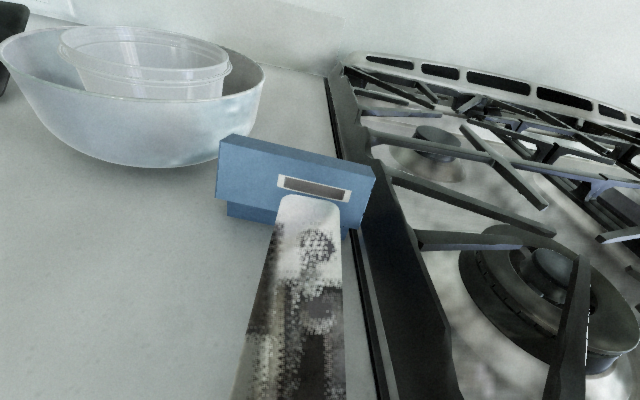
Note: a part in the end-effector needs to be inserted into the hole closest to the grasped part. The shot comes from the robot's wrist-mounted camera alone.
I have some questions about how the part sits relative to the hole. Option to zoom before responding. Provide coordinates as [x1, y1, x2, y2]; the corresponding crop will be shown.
[70, 20, 450, 400]
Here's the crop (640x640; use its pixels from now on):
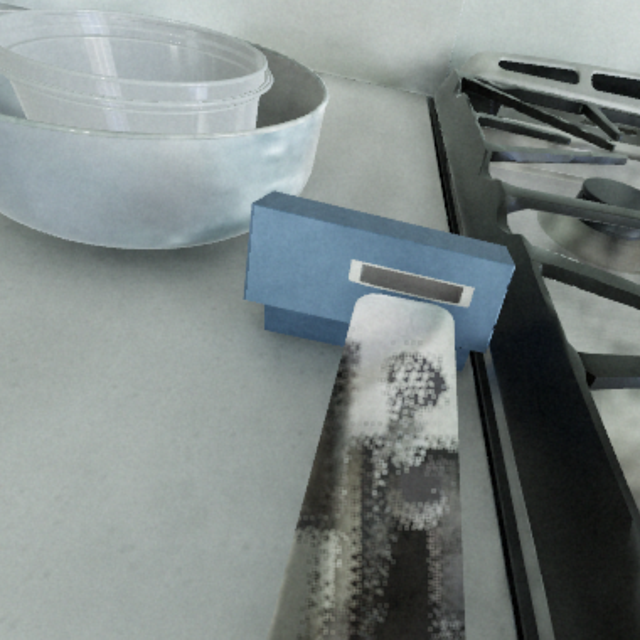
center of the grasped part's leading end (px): [406, 300]
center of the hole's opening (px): [411, 284]
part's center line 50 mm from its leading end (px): [391, 435]
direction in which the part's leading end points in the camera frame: [0.04, -0.62, 0.78]
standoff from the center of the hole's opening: 0.0145 m
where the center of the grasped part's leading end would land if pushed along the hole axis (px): [408, 283]
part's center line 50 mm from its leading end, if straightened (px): [393, 393]
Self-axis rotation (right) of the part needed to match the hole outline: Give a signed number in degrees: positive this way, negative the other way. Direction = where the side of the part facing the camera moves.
1
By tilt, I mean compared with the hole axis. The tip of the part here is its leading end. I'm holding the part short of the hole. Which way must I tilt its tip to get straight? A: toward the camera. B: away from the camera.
B
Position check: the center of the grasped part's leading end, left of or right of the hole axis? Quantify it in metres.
left, 0.0009 m
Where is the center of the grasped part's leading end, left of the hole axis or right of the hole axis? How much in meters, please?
left, 0.0009 m
